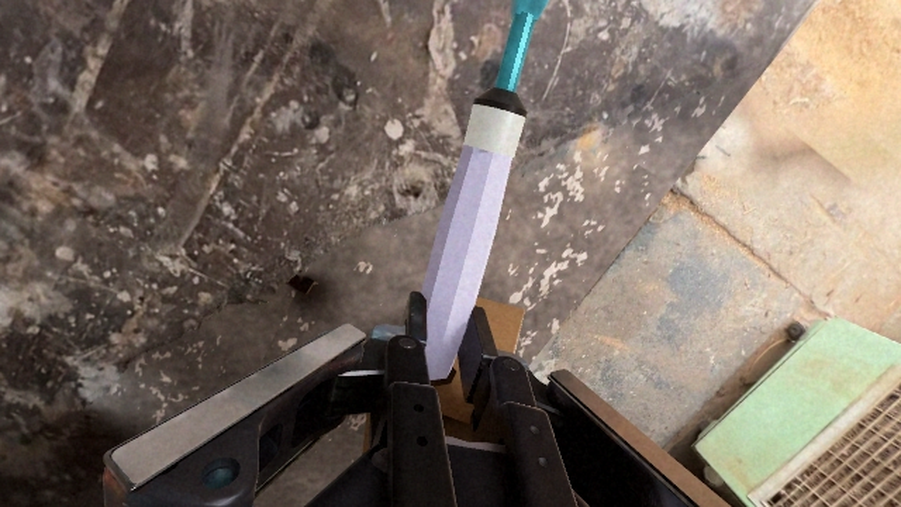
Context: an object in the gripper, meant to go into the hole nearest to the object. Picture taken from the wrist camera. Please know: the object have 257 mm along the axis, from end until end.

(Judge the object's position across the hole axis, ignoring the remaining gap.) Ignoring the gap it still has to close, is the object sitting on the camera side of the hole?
Yes
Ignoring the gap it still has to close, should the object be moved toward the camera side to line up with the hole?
No
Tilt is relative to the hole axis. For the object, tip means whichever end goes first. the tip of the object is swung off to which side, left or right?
left
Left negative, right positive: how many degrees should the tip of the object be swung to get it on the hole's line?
5°
